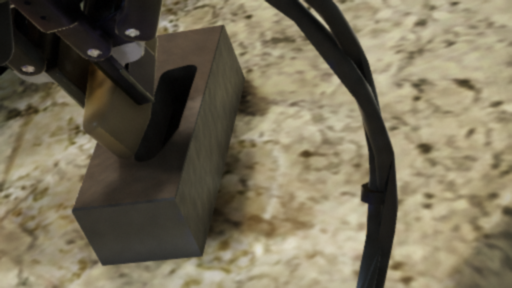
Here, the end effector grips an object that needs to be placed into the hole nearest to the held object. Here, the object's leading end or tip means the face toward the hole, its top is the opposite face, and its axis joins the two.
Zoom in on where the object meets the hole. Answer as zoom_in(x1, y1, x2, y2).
zoom_in(40, 10, 300, 270)
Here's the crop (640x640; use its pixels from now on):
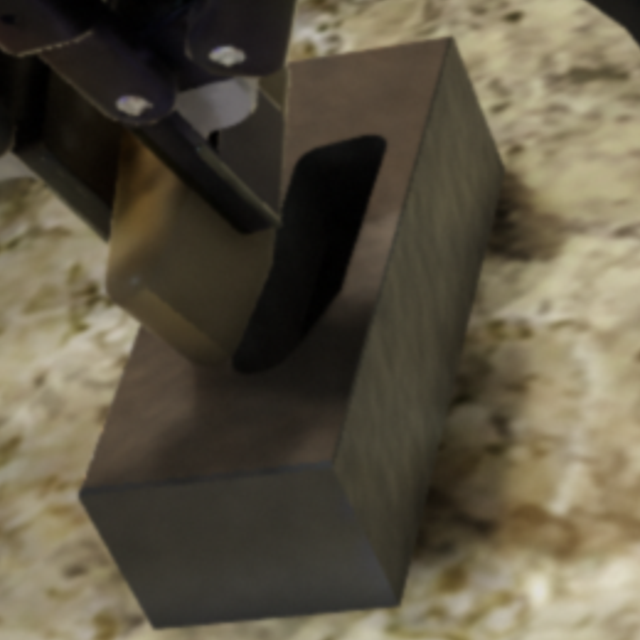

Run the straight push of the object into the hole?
Not yet. Tilt the object's top 14 degrees right and 15 degrees away from the camera, pivoting on its leading end. Move the object 7 mm right. Then guide it straight in.
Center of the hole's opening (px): (312, 249)
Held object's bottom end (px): (246, 215)
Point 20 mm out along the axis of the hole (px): (268, 154)
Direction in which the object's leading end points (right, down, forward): [0.41, 0.44, 0.80]
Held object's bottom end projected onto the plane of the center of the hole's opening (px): (271, 267)
